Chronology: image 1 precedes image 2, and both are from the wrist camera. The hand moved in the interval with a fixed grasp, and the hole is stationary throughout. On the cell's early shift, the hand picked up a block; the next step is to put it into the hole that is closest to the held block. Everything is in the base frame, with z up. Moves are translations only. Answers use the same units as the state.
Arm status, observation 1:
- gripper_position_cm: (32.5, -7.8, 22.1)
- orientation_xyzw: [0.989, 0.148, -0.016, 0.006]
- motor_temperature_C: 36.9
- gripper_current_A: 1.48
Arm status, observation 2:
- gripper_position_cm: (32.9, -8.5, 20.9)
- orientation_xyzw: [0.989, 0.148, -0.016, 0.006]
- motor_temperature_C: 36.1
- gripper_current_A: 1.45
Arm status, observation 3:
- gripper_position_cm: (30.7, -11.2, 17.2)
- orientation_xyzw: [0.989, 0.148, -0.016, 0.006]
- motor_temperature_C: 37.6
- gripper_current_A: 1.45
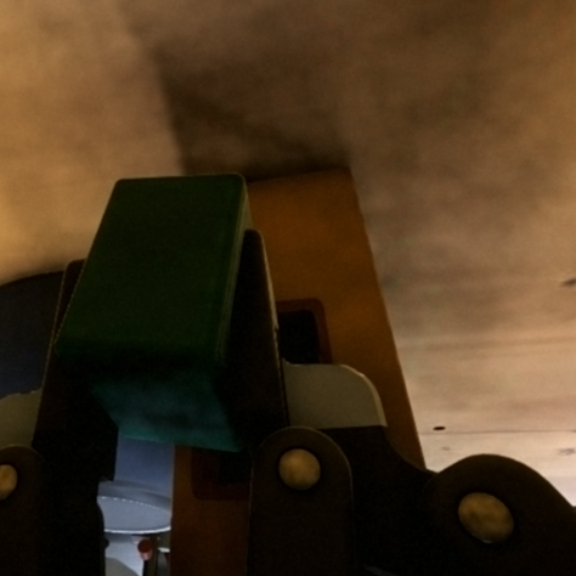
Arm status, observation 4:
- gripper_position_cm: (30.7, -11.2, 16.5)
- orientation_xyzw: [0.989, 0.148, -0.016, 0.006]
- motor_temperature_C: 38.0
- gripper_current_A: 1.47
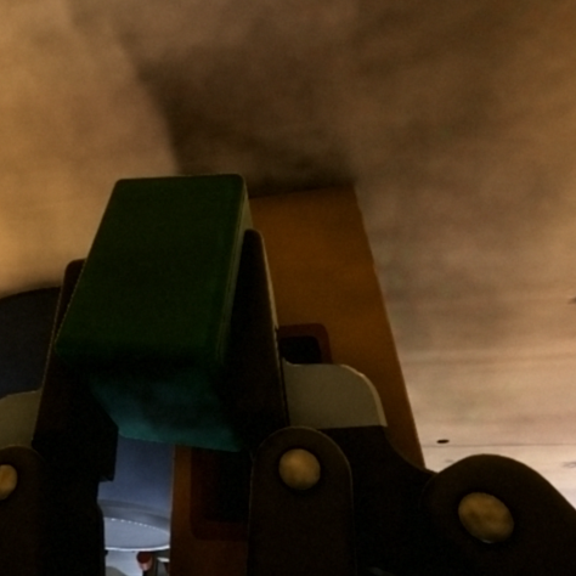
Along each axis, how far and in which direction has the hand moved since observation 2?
(-2.2, -2.7, -4.4)
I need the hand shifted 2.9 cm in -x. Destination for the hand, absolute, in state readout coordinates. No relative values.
(27.8, -11.2, 16.5)
